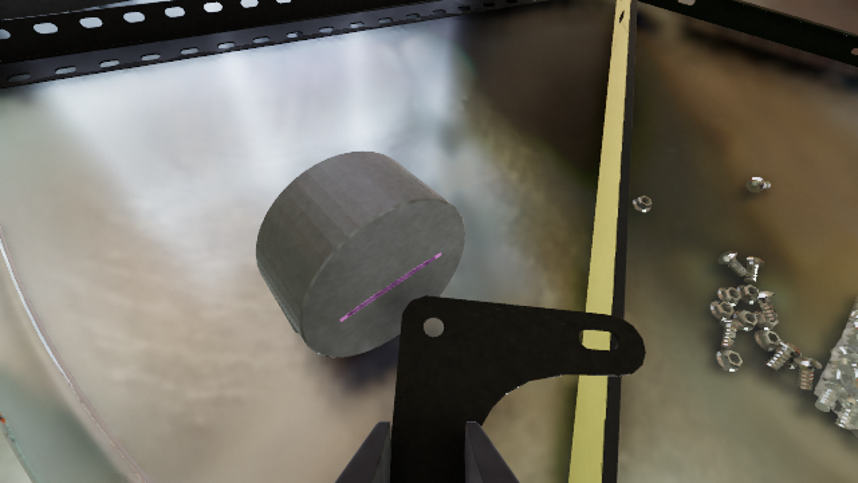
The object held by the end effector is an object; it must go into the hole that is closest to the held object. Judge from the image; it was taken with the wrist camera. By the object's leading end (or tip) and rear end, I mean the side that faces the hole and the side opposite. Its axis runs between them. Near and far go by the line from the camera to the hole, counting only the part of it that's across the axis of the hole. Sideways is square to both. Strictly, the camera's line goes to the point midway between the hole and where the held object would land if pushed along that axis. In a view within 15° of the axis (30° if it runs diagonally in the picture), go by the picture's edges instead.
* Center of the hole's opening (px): (393, 284)
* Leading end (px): (410, 301)
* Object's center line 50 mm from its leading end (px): (526, 431)
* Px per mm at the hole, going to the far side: 1.6
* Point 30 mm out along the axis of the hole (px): (452, 347)
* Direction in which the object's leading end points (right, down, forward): [-0.65, -0.64, 0.40]
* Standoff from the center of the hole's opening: 9 mm
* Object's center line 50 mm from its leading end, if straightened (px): (529, 427)
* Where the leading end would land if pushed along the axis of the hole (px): (394, 283)

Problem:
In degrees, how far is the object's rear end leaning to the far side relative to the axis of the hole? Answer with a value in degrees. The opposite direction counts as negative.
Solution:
9

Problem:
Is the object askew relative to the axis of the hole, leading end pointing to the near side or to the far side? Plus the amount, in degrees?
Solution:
Near side, 9°
